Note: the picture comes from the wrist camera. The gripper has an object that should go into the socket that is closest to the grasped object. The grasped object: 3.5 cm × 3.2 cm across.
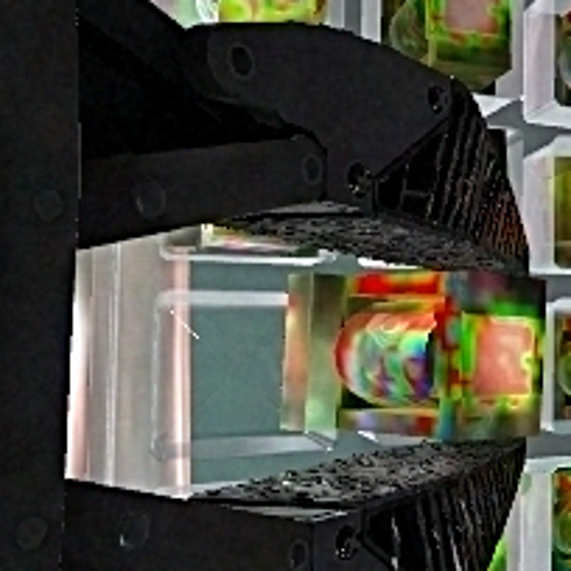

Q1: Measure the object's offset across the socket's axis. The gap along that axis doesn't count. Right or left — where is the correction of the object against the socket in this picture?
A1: Left

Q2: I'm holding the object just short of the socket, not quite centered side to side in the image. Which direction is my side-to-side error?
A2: Rightward.

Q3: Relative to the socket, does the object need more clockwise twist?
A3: No.

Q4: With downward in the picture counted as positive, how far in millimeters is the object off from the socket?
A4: -5 mm

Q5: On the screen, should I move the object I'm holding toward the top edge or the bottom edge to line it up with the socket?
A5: bottom

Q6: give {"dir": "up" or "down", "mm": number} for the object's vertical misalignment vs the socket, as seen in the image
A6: {"dir": "up", "mm": 5}

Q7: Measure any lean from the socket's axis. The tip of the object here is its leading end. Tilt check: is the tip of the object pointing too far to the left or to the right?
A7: left

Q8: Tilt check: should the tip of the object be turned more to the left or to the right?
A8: right
